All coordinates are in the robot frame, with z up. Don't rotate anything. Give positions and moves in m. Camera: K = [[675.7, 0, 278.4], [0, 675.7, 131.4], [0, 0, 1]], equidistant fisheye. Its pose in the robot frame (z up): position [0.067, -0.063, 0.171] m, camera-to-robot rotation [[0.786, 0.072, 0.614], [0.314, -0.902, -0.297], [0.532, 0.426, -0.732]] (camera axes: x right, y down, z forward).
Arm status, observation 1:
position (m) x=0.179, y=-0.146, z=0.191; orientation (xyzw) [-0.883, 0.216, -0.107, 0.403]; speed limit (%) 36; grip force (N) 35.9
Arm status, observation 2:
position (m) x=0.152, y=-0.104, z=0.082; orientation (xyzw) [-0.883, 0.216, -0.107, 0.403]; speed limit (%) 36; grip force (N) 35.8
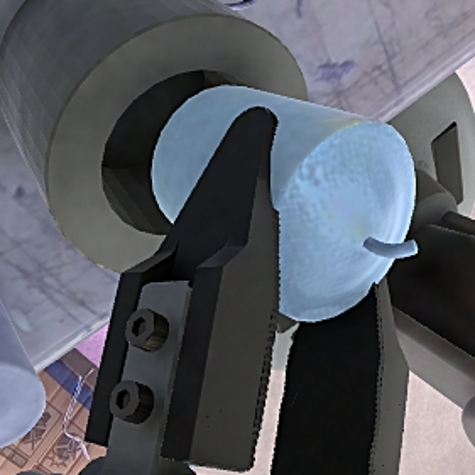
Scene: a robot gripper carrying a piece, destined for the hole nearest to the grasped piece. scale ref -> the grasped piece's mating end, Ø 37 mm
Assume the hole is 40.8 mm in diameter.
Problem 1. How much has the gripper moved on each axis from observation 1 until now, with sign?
x=-0.027, y=0.042, z=-0.109
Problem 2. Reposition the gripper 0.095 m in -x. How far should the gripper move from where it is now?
x=-0.095, y=0.000, z=0.000
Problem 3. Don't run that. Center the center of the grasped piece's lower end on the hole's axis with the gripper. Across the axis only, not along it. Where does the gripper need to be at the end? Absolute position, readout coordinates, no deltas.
x=0.149, y=-0.106, z=0.082
